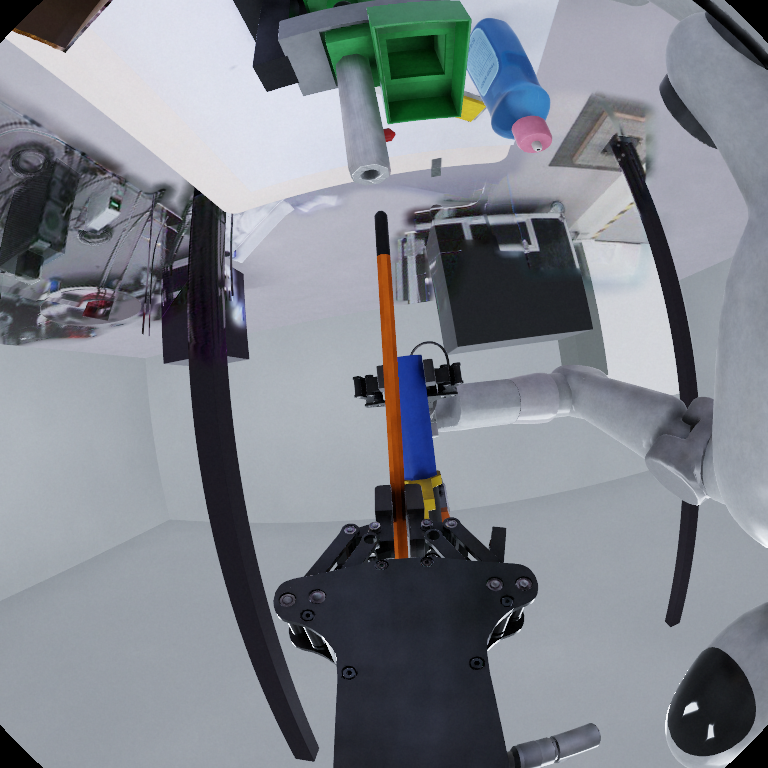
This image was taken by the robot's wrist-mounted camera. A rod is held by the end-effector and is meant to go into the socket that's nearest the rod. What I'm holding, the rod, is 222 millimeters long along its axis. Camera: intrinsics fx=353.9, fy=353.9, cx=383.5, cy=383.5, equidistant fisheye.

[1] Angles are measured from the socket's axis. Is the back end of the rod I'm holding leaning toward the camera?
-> Yes.

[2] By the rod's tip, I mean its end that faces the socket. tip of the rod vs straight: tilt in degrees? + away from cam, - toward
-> +3°

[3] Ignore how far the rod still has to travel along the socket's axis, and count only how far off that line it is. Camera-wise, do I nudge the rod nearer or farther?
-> farther

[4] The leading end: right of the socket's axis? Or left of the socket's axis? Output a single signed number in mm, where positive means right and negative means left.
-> 2.1

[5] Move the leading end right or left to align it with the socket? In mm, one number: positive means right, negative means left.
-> -2.1
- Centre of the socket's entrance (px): (370, 175)
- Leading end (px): (380, 212)
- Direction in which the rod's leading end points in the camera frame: [-0.06, -1.00, 0.07]
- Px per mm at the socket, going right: 1.7
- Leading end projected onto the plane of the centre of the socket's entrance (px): (374, 172)
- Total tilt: 5°
